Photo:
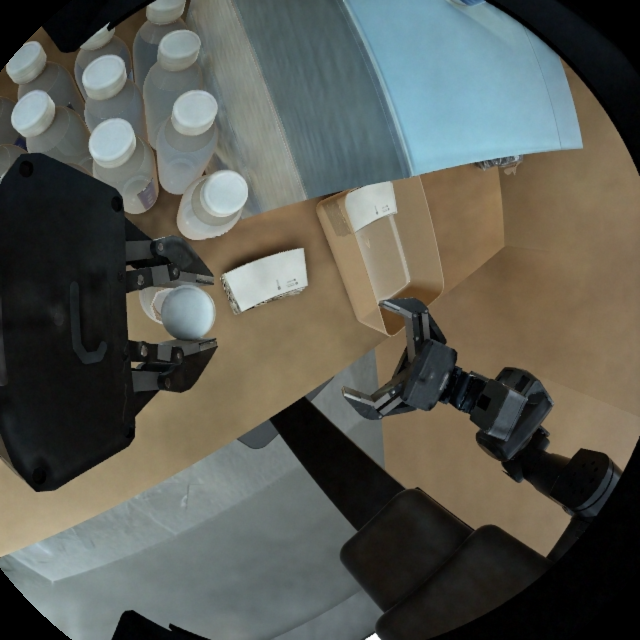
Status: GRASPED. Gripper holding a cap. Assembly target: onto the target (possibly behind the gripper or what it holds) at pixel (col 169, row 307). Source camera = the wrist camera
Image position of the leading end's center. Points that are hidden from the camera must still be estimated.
(190, 312)

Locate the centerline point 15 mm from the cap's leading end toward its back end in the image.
(187, 313)

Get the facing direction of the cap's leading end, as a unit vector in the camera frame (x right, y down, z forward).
[-0.33, -0.03, 0.94]

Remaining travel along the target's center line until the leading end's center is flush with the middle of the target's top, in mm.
Can't tell exactly when looking along the axis: roughly 5 to 25 mm. A look from the side would help.

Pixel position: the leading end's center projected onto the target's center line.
(169, 313)

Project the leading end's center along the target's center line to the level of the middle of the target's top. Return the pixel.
(188, 307)

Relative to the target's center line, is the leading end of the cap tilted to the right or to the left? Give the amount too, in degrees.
Right, 10°

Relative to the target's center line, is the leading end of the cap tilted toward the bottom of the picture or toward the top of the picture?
Down

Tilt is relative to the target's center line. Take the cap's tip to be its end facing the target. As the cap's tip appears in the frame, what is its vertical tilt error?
Tip tilted down
